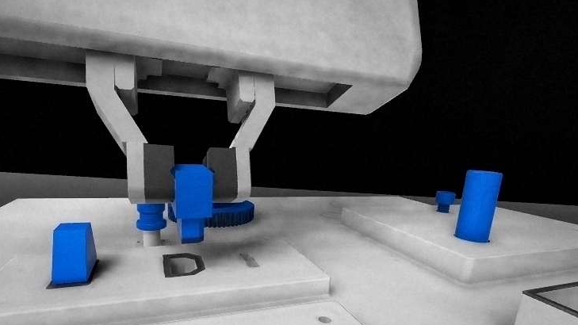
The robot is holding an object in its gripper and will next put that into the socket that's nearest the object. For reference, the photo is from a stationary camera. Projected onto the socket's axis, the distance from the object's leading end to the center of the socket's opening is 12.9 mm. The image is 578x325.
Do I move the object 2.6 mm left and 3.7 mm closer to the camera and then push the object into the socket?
Not yet. That move goes the wrong way. Tilt the object's back end 2 degrees farther from the camera, pivoting on its lower end. Shift the object 2.6 mm left and 3.7 mm farther from the camera. Then guide it straight in.
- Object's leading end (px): (190, 235)
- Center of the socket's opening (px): (183, 263)
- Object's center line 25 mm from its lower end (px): (190, 170)
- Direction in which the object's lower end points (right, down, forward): [-0.07, 0.96, 0.27]
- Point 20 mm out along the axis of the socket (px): (183, 215)
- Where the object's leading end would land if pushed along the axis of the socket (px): (190, 267)
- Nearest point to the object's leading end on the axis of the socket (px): (183, 232)
